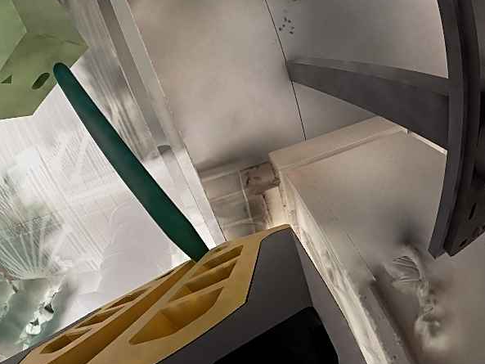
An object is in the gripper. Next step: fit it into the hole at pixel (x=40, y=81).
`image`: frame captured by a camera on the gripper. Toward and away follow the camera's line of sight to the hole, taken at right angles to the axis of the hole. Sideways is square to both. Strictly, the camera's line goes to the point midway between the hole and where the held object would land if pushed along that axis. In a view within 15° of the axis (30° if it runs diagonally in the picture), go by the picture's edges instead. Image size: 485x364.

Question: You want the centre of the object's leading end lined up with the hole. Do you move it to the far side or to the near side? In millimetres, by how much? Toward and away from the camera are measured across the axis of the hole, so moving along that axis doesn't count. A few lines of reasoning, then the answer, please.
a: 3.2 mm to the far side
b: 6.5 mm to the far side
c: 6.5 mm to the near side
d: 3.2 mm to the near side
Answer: Leading end at (56, 64), hole at (40, 81)
Gap along the axis ≈ 2.2 mm
Pushed straight in, it lands at (53, 59)
Its miss has a component of 10.3 px to the near side
Scale that way ≈ 1.58 px/mm
Offset = 10.3 / 1.58 = 6.5 mm
Final answer: b
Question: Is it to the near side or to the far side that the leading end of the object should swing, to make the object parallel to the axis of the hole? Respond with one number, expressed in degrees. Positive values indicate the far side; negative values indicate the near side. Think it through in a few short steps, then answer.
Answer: If it were straight, the object would be seen about 59° from end-on
It's seen about 61° from end-on
Its rear end leans 61 - 59 = 2° to the far side, so its leading end points to the near side
Final answer: 2
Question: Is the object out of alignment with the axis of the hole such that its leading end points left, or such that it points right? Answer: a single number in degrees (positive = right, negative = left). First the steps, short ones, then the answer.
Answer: Leading end at (56, 64)
50 mm back along its center line: (153, 198)
If it were straight, that would be at (151, 201)
The difference has a component of 3.8 px right
At about 3.53 px/mm, that's 3.8 / 3.53 = 1.1 mm
Its rear end leans asin(1.1 / 50) = 1° that way, so its leading end points left
Final answer: -1
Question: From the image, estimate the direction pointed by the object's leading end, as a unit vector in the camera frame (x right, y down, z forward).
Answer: [-0.59, -0.79, -0.17]
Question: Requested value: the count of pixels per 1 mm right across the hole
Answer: 3.1
